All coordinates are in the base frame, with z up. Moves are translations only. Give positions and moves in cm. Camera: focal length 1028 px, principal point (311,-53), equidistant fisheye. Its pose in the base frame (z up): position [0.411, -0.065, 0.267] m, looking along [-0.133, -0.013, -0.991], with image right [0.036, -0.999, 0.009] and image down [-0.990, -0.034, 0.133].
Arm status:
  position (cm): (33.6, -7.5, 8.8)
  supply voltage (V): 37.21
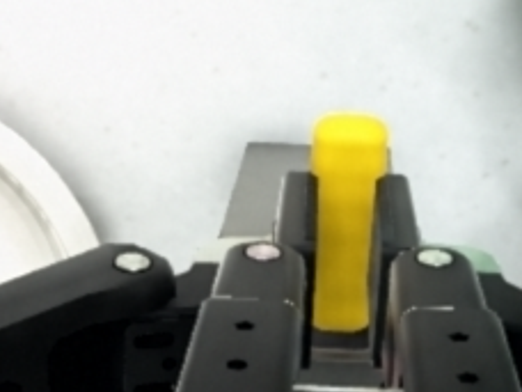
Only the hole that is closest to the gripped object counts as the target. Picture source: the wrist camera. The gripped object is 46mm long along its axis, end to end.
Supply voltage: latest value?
37.21 V

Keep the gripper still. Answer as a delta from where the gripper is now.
(0.0, 0.0, 0.0)

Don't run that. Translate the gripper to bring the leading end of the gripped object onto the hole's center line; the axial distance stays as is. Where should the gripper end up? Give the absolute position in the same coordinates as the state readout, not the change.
(33.6, -7.6, 8.6)
